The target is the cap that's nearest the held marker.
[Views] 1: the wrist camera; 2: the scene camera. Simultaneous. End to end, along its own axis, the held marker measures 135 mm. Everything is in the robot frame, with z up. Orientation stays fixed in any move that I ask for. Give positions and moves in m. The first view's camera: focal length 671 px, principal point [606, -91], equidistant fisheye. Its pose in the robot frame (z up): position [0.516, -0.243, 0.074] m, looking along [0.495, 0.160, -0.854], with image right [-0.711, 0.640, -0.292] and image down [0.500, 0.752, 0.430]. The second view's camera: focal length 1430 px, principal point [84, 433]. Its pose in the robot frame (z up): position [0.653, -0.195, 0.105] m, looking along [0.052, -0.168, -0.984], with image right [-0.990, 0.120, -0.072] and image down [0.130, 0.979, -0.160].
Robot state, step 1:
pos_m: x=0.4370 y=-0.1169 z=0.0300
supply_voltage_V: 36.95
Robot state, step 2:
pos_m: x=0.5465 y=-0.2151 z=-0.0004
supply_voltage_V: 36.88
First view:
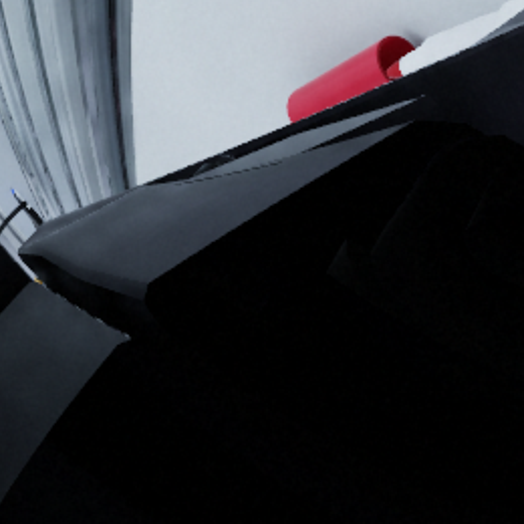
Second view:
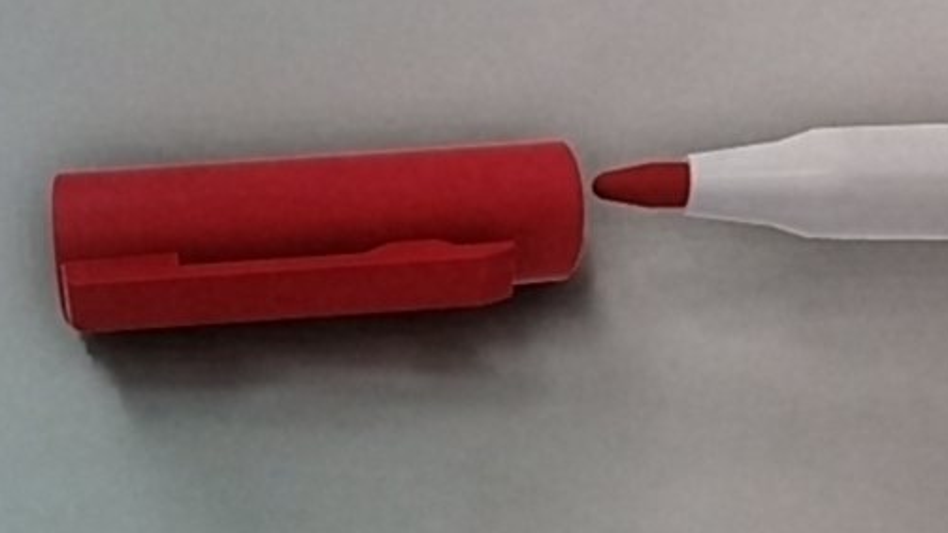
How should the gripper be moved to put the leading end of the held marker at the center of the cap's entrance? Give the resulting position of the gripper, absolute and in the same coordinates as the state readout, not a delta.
x=0.5474 y=-0.2149 z=-0.0051
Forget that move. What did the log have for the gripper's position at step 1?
x=0.4370 y=-0.1169 z=0.0300
